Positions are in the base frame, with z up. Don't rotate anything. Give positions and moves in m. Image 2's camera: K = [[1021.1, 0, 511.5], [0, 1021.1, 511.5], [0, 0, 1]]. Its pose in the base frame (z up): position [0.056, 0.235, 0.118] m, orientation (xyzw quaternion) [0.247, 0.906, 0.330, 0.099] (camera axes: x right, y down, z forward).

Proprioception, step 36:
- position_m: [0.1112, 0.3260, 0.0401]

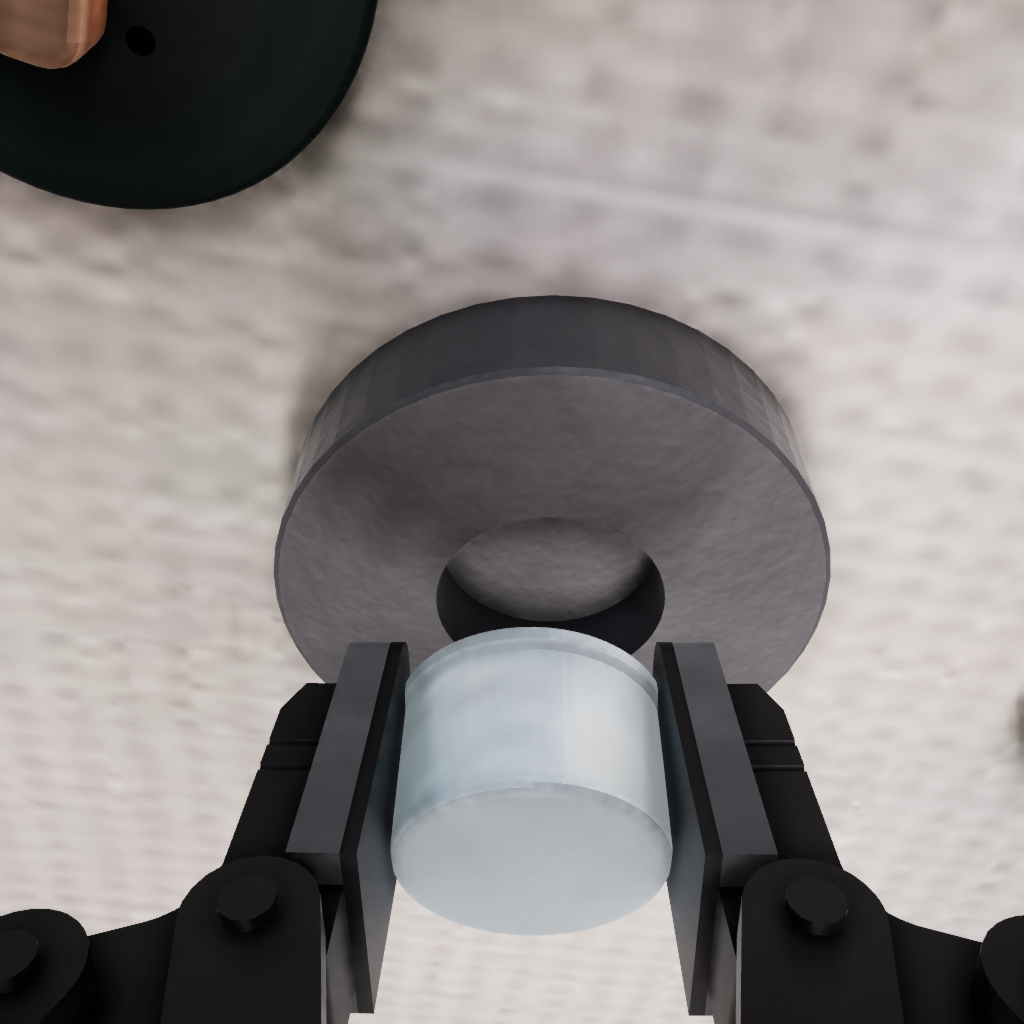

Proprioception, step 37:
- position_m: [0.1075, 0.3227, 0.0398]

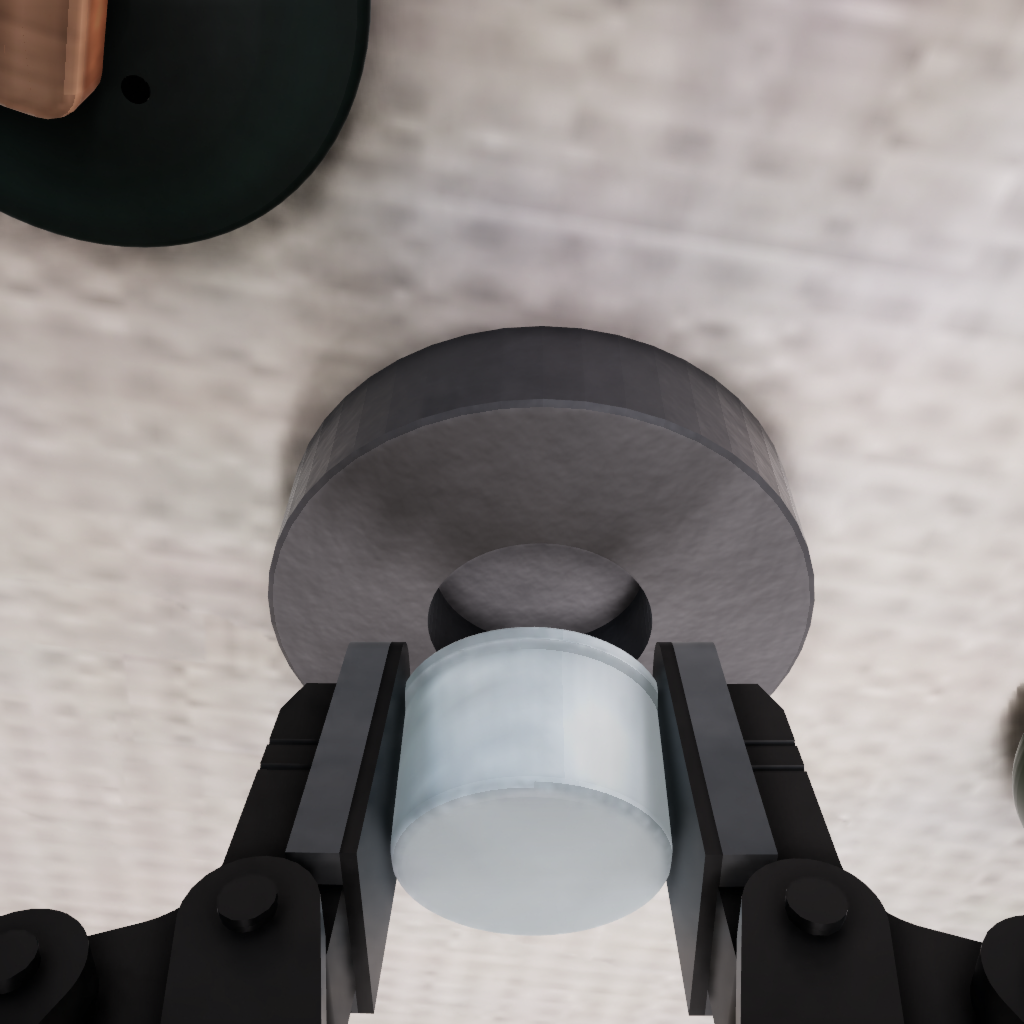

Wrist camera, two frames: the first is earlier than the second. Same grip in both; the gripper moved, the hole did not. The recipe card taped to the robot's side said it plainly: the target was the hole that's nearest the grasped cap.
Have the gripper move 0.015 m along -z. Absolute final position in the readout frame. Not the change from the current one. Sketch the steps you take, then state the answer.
Now at [0.1075, 0.3227, 0.0398]
Move by [0.0000, 0.0000, -0.0150]
x: 0.1075 + 0.0000 = 0.1075
y: 0.3227 + 0.0000 = 0.3227
z: 0.0398 - 0.0150 = 0.0248
Answer: [0.1075, 0.3227, 0.0248]
